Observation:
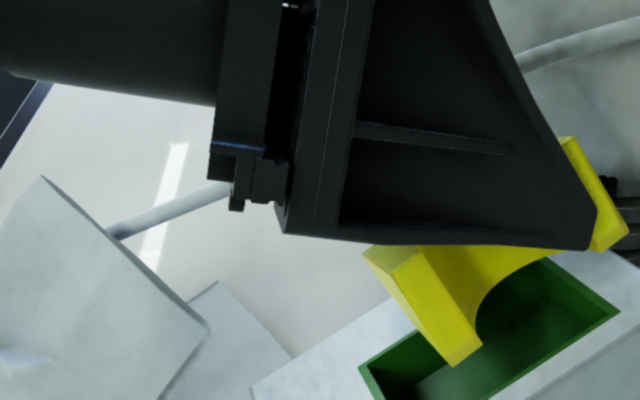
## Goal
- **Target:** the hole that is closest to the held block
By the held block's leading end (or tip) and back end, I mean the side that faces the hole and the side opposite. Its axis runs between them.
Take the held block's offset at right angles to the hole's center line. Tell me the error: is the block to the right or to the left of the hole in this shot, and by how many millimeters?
To the right, 16.3 millimeters
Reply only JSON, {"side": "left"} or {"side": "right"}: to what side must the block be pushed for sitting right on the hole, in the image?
{"side": "left"}
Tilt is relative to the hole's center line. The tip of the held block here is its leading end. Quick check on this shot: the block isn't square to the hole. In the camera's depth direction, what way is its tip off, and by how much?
Toward the camera, 13°
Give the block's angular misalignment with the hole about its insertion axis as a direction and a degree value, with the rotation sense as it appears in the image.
anticlockwise 2 deg
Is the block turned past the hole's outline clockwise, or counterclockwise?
counterclockwise
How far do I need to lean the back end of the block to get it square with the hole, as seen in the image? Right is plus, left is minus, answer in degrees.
8°
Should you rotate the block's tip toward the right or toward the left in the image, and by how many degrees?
Toward the left, 8°
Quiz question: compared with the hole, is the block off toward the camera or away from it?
Away from it
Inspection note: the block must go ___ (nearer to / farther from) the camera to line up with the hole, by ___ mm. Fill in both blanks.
Nearer to, 7.9 mm
